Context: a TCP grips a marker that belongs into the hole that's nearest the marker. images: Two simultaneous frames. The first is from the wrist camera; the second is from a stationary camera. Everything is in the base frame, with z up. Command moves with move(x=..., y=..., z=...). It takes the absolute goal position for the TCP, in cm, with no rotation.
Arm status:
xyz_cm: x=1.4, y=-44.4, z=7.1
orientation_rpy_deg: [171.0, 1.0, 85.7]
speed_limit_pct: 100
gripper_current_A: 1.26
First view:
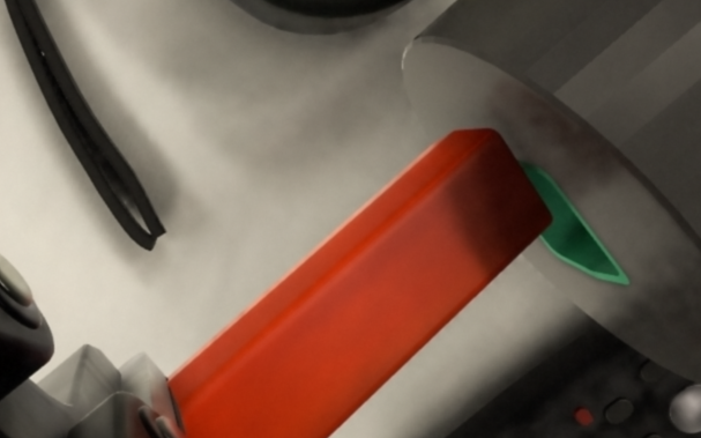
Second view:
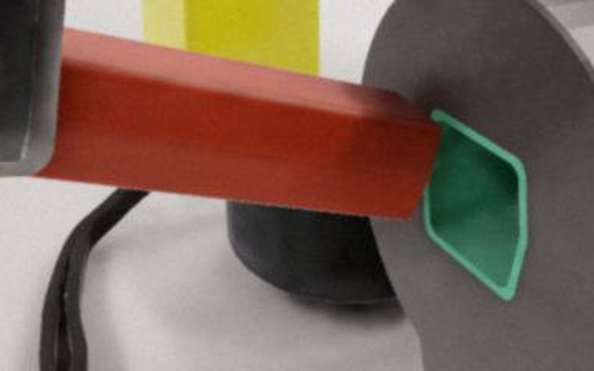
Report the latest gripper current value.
1.26 A
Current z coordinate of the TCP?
7.1 cm
